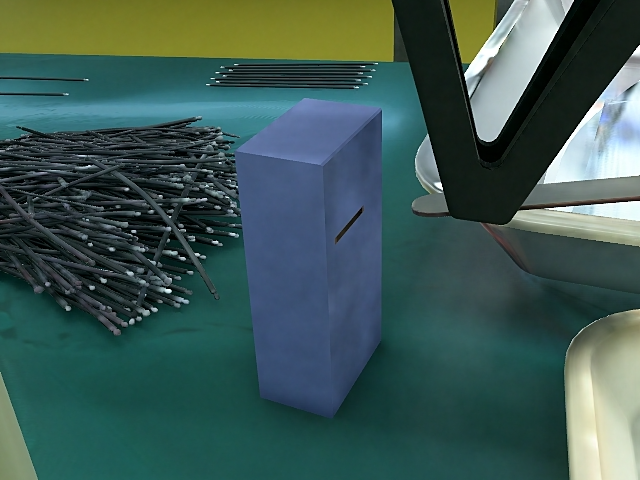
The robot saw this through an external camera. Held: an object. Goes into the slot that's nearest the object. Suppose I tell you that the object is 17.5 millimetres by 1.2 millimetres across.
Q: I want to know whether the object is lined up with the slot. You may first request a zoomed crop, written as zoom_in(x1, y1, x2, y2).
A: zoom_in(220, 40, 610, 430)
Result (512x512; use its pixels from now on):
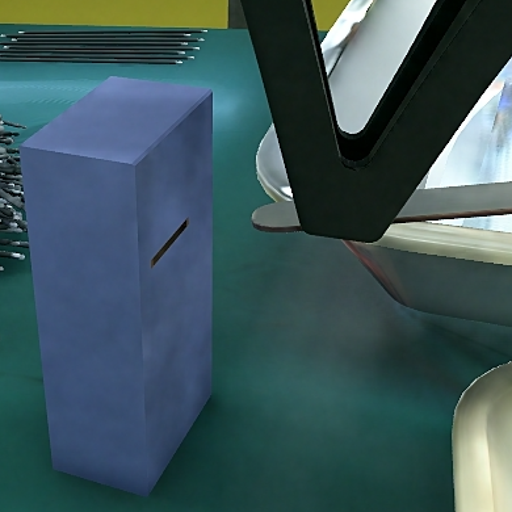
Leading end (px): (251, 218)
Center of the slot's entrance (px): (170, 241)
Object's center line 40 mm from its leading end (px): (460, 201)
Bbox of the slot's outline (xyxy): [152, 218, 186, 266]
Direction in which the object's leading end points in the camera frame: [-0.98, 0.07, 0.20]
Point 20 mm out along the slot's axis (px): (261, 259)
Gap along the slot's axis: 17.1 mm
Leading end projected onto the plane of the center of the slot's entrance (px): (173, 205)
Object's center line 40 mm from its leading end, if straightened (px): (458, 255)
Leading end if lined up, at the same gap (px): (248, 256)

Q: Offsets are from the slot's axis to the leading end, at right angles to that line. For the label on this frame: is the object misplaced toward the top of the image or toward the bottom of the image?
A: Top

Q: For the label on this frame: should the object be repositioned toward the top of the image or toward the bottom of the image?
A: Bottom

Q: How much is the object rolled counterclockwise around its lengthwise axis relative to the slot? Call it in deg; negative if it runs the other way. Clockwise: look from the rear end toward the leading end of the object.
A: -9

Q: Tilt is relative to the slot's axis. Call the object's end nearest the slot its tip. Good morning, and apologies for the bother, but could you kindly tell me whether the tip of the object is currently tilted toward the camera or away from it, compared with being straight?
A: Toward

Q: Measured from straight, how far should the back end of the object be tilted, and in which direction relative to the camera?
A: 11°, toward the camera

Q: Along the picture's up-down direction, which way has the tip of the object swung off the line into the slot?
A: Downward

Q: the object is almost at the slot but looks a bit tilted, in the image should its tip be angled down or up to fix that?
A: its tip should be angled up.
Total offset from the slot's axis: 8.0 mm
